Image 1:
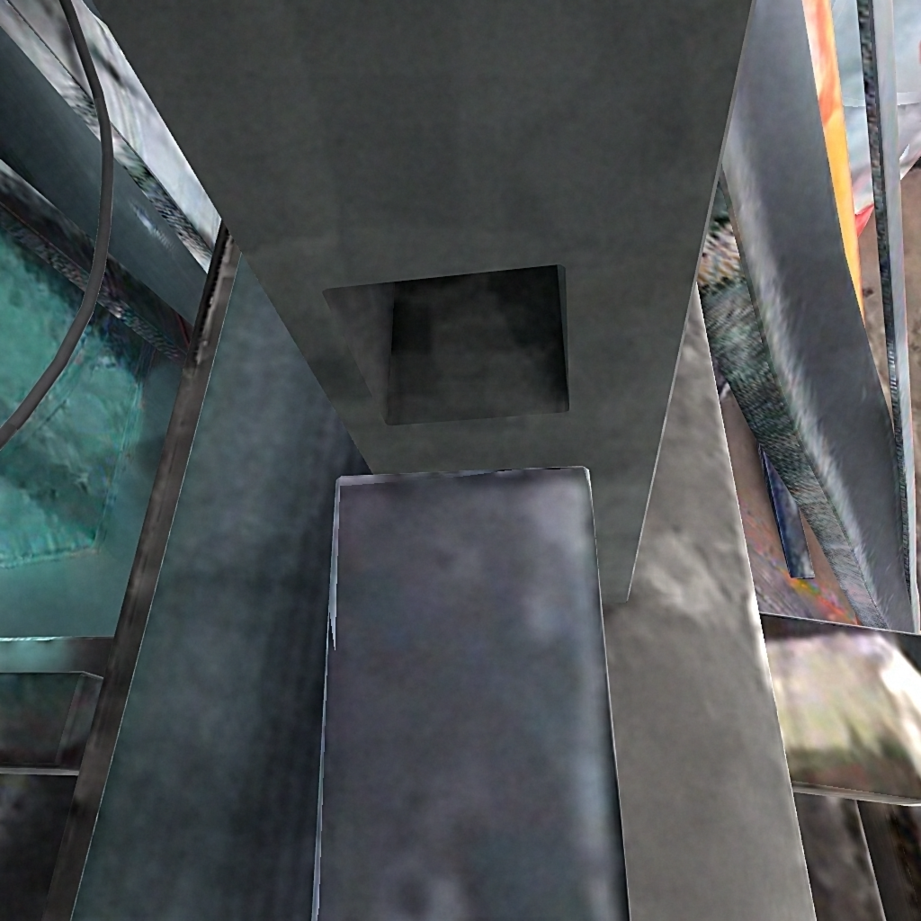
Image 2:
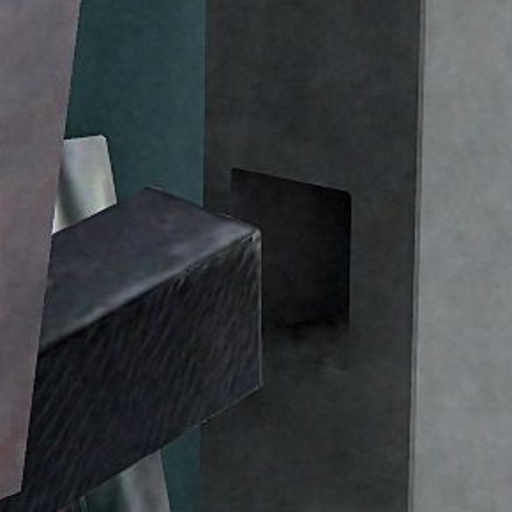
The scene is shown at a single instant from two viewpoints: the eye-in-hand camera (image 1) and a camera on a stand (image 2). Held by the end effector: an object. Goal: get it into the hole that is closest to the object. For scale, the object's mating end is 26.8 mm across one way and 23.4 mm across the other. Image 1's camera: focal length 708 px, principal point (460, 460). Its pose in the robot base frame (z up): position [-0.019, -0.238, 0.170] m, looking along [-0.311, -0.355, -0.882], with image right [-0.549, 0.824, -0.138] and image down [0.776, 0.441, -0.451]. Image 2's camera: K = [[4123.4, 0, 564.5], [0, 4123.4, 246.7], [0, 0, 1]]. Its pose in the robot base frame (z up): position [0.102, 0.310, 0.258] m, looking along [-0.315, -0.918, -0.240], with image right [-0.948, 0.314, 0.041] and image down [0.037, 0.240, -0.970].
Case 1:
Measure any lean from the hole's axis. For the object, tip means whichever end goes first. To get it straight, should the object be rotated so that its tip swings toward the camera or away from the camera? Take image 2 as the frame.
Away from the camera
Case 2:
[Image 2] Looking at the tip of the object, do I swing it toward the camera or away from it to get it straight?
Away
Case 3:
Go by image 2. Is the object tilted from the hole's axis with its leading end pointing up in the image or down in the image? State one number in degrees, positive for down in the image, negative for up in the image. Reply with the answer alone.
-11
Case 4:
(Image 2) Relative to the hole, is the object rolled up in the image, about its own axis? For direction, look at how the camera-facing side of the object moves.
no
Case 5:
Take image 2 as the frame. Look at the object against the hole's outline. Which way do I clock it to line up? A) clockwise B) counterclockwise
B
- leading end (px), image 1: (460, 497)
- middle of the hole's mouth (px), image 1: (461, 358)
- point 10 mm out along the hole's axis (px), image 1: (461, 435)
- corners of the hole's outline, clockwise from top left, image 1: (320, 289), (565, 263), (569, 411), (386, 426)
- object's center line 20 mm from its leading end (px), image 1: (463, 704)
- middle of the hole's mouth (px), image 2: (288, 268)
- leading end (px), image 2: (209, 284)
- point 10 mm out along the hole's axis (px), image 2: (244, 280)
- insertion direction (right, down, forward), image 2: [0.61, -0.16, 0.77]
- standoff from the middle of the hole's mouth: 18 mm
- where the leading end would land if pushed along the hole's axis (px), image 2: (289, 264)
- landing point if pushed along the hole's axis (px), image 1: (460, 355)
